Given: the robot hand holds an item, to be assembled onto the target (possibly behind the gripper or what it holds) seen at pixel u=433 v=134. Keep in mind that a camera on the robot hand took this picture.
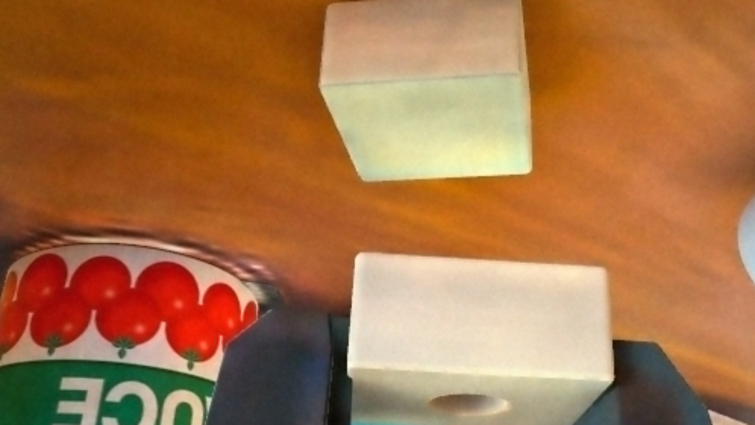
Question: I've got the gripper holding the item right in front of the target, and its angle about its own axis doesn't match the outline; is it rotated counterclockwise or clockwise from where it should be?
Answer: It's rotated 12° clockwise from where it should be.

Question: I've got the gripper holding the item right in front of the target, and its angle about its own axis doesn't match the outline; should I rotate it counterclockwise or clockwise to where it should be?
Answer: Rotate it 12° counterclockwise.

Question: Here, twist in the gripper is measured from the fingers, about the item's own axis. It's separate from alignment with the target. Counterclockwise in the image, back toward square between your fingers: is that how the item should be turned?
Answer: No

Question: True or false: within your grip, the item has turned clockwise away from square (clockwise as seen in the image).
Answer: False

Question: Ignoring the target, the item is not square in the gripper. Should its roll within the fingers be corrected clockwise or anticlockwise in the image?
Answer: Clockwise

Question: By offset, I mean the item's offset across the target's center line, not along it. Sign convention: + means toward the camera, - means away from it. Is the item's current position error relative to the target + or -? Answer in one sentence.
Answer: The error is +.

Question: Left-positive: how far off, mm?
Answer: -5.8 mm

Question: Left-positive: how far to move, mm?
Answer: 5.8 mm
